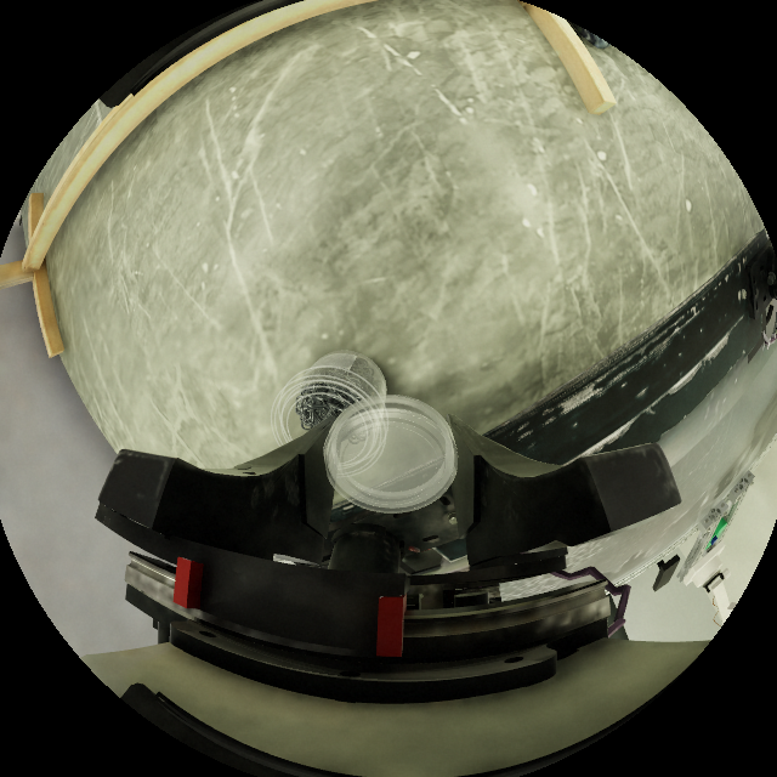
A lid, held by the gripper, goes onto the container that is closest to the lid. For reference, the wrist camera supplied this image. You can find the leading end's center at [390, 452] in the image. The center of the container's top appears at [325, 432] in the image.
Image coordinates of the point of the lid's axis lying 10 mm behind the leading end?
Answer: [389, 465]
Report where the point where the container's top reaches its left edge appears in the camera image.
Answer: [279, 418]
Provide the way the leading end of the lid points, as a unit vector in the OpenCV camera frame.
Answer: [0.05, -0.39, 0.92]
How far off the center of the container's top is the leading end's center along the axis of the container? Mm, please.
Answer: 7.0 mm
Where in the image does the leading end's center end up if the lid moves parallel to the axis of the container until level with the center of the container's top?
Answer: [391, 443]
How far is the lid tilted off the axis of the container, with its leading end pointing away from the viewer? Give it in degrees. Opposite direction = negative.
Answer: 0
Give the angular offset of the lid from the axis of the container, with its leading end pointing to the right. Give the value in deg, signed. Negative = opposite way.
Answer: 0
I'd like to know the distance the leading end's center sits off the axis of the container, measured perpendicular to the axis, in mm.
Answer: 32.5 mm
